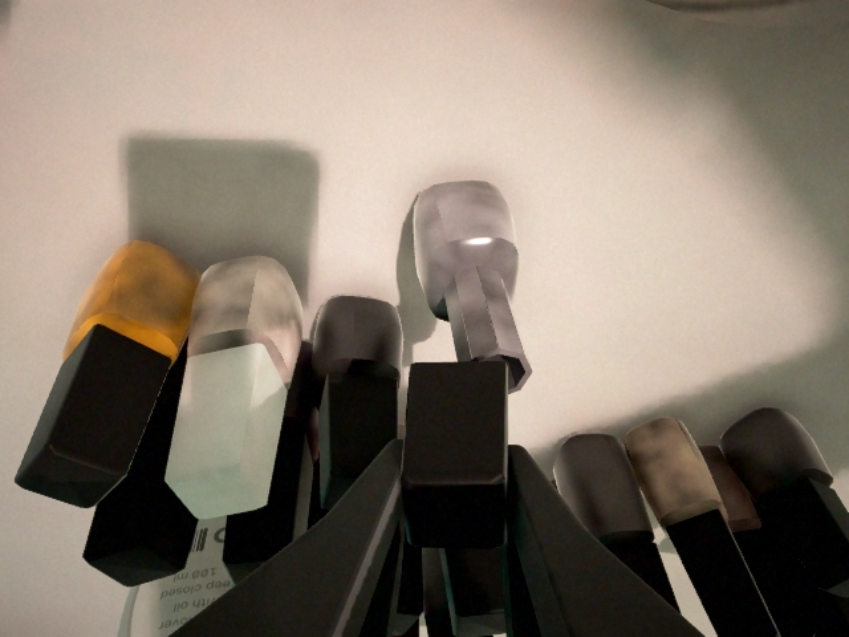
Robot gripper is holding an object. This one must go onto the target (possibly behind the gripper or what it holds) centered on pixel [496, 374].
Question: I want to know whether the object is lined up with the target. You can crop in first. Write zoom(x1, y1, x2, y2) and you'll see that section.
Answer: zoom(330, 320, 610, 600)
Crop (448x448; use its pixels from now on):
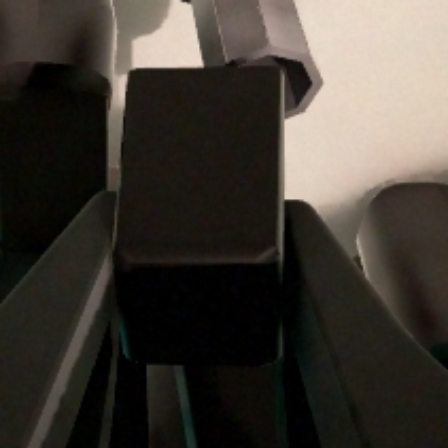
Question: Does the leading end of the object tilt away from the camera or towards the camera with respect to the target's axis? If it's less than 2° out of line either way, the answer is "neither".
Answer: Away
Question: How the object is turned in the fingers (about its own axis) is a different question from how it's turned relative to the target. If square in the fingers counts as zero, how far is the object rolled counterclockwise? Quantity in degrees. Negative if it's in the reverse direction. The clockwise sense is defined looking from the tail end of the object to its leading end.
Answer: 5
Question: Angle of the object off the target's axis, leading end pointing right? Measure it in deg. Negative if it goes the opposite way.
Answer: 7
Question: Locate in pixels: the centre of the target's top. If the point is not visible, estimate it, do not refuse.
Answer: (266, 88)
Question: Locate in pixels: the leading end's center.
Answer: (207, 131)
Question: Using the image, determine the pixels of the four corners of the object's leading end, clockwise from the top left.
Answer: (125, 67), (284, 65), (284, 191), (137, 191)
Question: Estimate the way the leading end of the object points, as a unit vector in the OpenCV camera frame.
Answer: [0.08, -0.47, 0.88]
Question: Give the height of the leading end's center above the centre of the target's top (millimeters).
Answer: 4.1 mm
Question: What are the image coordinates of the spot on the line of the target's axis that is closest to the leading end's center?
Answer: (272, 111)
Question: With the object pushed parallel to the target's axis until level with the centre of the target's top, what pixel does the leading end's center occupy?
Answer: (203, 108)
